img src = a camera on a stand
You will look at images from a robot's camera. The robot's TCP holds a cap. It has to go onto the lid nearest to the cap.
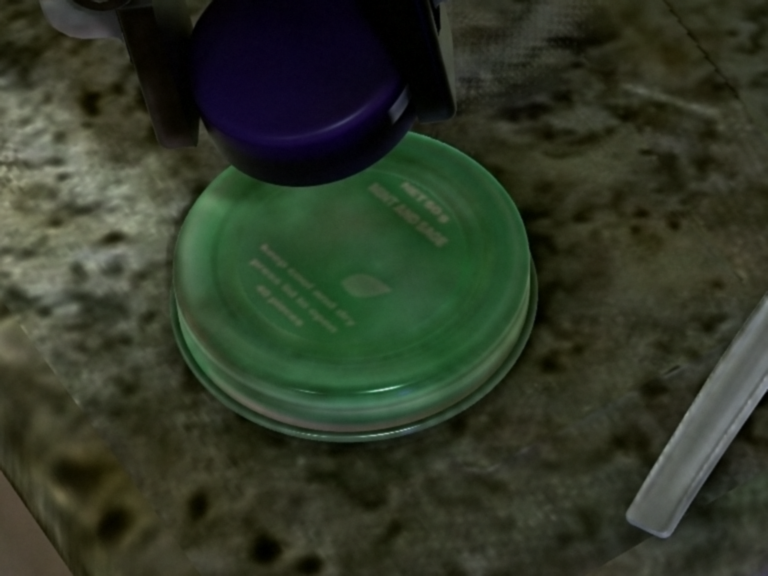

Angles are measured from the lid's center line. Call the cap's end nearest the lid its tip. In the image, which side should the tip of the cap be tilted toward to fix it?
Left
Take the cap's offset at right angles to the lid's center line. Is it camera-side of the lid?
Yes.
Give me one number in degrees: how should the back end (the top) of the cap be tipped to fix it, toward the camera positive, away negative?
-8°
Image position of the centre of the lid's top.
[350, 253]
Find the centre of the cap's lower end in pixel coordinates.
[315, 92]
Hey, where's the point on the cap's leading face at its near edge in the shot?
[325, 186]
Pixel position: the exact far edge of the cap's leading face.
[305, 2]
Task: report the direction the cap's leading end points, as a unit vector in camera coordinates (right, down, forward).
[0.20, 0.50, 0.84]
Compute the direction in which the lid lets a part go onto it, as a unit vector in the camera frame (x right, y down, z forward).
[0.04, 0.63, 0.77]
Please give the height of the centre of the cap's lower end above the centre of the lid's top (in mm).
56.3 mm
